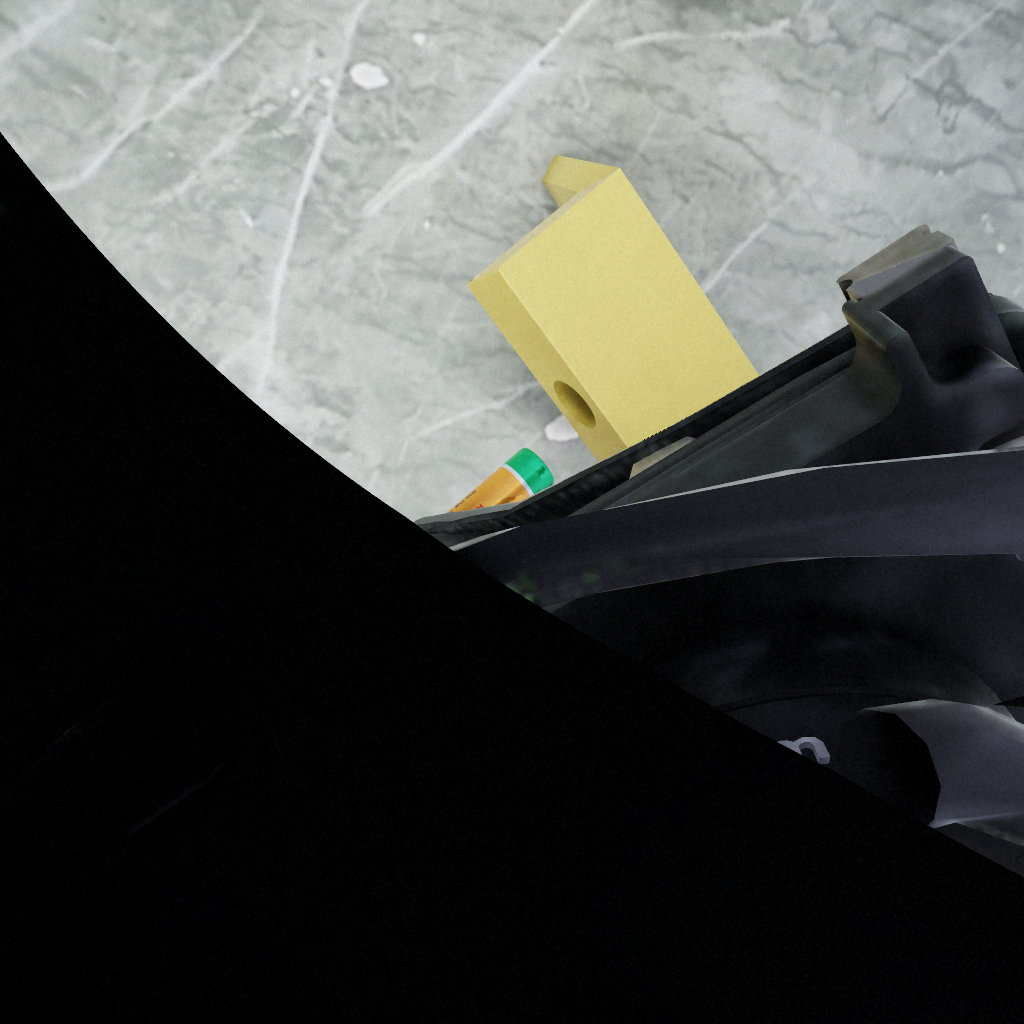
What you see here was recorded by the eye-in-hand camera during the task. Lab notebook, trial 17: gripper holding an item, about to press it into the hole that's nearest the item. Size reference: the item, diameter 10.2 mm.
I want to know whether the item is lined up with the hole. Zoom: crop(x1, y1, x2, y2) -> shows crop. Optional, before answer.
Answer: crop(400, 340, 670, 610)
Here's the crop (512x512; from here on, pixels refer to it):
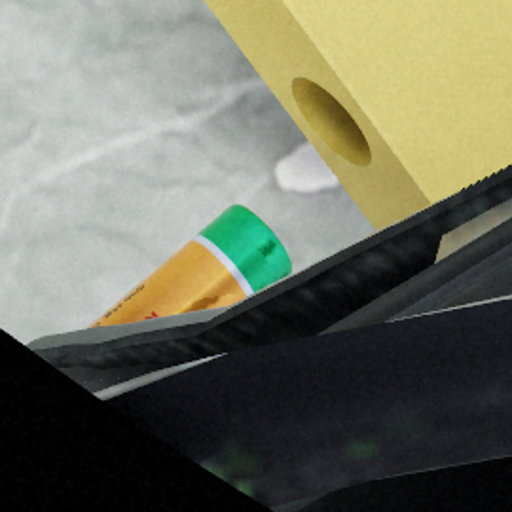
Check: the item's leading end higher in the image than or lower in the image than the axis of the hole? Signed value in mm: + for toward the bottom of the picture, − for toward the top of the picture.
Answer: 4.7
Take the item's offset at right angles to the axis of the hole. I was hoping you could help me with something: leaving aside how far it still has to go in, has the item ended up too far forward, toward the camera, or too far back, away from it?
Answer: forward
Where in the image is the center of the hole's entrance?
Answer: (331,122)
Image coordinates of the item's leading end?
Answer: (271,231)
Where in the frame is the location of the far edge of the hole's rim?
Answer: (317,134)
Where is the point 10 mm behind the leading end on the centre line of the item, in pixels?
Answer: (204,288)
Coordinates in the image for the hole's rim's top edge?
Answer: (293,79)
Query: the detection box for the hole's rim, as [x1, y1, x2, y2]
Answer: [291, 76, 371, 166]
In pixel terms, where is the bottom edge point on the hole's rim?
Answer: (368,165)
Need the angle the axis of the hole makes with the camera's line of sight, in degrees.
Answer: 71°
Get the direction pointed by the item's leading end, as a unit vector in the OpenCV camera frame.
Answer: [0.74, -0.64, 0.20]
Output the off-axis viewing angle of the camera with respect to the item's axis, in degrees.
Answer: 75°
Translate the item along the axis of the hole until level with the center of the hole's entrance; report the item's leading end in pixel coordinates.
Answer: (376,137)
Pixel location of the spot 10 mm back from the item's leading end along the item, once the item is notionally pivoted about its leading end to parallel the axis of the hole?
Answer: (205,289)
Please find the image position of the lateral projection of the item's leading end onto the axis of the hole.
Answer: (229,211)
